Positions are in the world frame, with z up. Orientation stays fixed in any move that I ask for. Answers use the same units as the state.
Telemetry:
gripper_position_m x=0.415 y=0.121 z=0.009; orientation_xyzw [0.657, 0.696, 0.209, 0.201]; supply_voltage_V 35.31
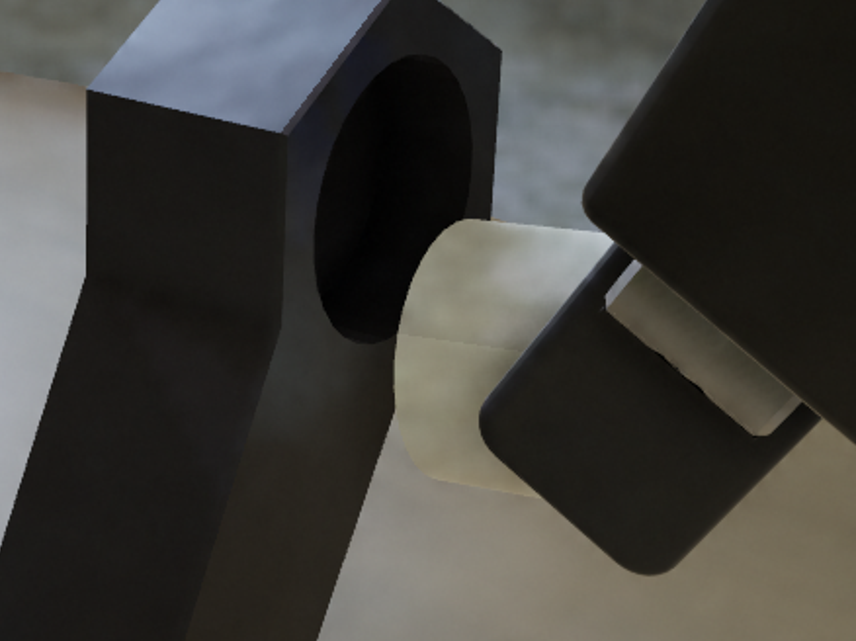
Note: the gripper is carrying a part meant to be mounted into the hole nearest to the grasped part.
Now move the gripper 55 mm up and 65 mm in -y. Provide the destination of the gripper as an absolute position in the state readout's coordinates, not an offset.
x=0.415 y=0.056 z=0.064
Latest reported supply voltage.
35.31 V
